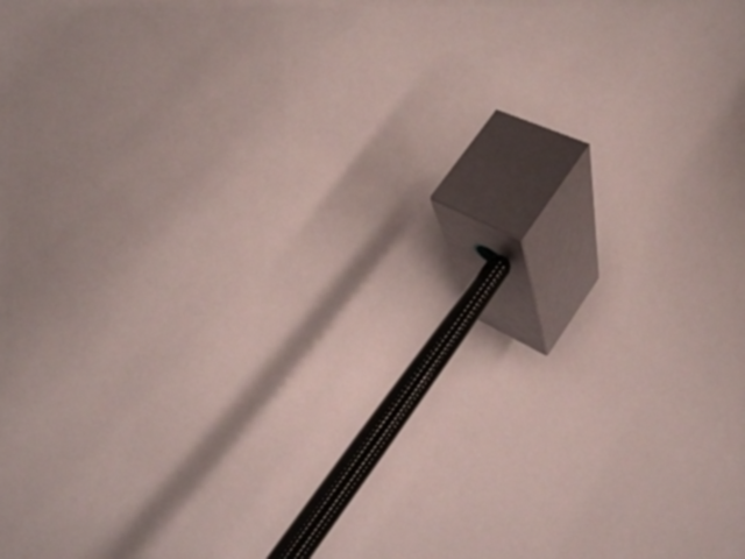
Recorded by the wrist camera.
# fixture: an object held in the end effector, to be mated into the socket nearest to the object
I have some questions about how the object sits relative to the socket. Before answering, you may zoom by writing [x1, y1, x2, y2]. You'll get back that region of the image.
[450, 210, 570, 330]
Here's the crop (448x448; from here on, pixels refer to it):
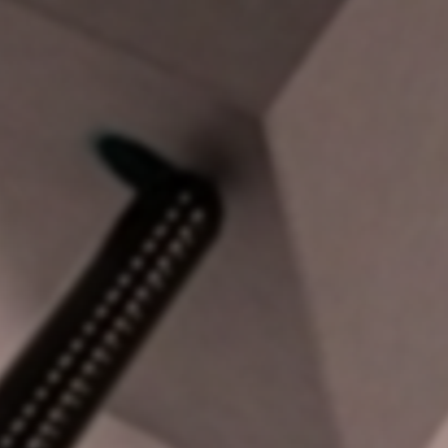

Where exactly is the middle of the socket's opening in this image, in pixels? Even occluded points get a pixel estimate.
[146, 172]

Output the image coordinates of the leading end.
[202, 181]

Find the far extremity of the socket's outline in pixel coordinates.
[134, 190]

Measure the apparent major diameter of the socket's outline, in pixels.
118 px

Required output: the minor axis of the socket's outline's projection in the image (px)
42 px

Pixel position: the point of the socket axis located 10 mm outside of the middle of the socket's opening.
[54, 301]

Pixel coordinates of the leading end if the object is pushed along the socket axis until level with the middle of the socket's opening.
[203, 180]

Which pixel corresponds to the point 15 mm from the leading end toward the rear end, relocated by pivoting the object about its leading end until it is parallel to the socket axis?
[61, 381]

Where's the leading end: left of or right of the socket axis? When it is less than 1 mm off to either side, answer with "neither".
right

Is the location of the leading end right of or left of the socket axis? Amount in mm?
right, 3.0 mm

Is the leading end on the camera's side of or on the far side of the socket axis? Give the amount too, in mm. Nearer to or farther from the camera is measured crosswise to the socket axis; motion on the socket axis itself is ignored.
camera's side, 4.2 mm

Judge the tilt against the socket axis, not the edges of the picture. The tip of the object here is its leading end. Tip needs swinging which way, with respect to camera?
Toward the camera.
